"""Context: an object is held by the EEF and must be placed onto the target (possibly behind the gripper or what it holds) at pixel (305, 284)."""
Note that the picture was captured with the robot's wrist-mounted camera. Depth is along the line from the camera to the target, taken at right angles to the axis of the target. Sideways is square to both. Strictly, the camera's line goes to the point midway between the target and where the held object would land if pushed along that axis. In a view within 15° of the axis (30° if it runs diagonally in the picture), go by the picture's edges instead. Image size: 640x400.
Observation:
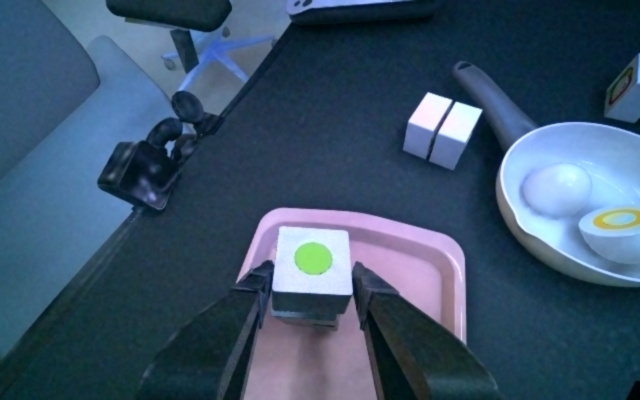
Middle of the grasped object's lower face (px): (309, 279)
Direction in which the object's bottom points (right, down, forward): [-0.11, 0.69, 0.72]
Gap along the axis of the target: 11.7 mm
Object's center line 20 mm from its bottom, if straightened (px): (303, 268)
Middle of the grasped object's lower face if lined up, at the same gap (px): (302, 278)
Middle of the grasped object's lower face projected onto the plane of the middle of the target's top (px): (313, 285)
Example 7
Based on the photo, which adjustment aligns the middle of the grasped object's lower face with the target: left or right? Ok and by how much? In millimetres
Left, 3.2 mm
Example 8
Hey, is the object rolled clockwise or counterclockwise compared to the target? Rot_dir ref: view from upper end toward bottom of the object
Counterclockwise
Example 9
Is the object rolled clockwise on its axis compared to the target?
No
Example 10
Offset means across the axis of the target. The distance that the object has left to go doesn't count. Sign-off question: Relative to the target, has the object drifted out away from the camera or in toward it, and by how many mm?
In toward the camera, 2.7 mm
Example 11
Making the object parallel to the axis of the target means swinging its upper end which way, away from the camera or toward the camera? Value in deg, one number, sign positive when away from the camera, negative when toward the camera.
-5.5
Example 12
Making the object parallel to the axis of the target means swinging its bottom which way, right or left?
Right
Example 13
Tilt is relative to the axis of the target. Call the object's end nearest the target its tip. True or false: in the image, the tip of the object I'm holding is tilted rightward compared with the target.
False
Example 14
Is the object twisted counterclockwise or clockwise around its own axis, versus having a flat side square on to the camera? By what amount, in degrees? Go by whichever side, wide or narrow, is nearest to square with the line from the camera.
Counterclockwise, 6.8°
